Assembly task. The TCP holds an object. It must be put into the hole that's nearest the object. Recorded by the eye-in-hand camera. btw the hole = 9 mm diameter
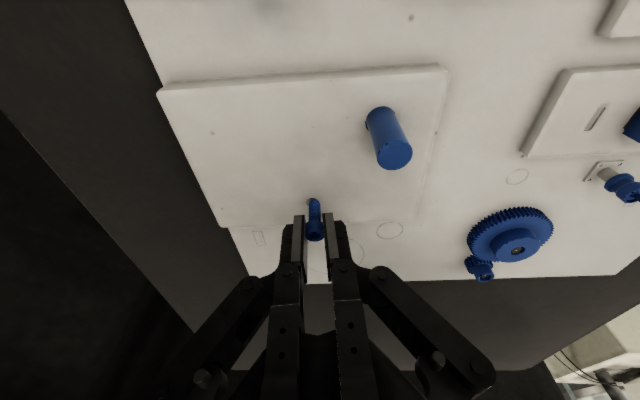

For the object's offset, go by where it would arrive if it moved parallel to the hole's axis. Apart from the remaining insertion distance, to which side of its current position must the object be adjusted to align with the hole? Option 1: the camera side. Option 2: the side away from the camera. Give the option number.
2
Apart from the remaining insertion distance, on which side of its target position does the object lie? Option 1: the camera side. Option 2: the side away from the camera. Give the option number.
1
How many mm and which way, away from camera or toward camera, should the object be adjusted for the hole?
2.2 mm away from the camera.
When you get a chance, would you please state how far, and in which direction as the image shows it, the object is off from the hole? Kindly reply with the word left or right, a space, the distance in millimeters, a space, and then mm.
right 1.7 mm
